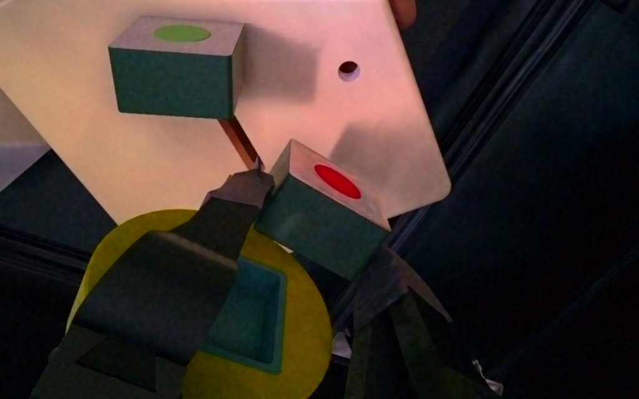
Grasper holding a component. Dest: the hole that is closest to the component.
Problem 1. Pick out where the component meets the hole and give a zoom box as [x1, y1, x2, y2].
[60, 39, 420, 399]
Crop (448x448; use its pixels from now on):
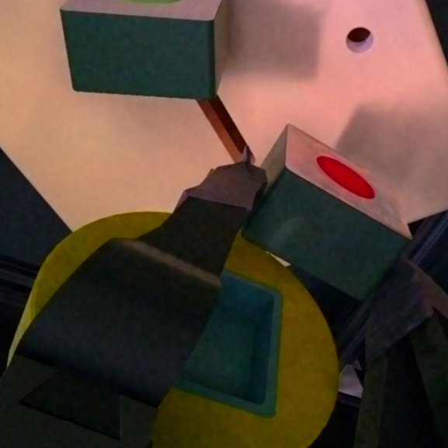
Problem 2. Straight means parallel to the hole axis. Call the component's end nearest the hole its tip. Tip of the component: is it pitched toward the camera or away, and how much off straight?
Toward, 11°
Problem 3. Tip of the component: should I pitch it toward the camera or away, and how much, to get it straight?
Away, 11°
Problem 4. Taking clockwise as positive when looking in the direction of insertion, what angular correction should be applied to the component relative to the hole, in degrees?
-4°
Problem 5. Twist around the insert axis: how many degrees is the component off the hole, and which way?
4°, clockwise
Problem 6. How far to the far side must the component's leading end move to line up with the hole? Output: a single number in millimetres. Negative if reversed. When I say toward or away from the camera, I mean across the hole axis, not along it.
-23.3
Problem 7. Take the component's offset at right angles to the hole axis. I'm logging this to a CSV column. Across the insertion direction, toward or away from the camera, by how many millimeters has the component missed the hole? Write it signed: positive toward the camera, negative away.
-23.3
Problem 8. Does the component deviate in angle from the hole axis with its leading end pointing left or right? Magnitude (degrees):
2° left
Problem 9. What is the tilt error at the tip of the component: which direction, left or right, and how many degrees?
Left, 2°
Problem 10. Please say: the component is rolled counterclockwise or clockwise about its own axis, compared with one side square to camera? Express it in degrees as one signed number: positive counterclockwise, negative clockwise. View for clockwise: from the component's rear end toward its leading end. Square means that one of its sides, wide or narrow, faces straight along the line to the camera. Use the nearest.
16
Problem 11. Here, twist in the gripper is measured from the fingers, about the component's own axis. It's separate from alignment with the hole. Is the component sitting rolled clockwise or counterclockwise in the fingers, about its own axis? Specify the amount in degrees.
2° clockwise
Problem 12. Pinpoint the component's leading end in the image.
(303, 238)
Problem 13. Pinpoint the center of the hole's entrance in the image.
(202, 320)
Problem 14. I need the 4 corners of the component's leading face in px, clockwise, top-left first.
(249, 180), (353, 238), (365, 305), (238, 238)
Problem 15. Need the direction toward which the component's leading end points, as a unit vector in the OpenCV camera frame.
[-0.54, 0.78, 0.32]
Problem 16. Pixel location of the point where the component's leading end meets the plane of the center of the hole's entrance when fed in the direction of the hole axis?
(267, 292)
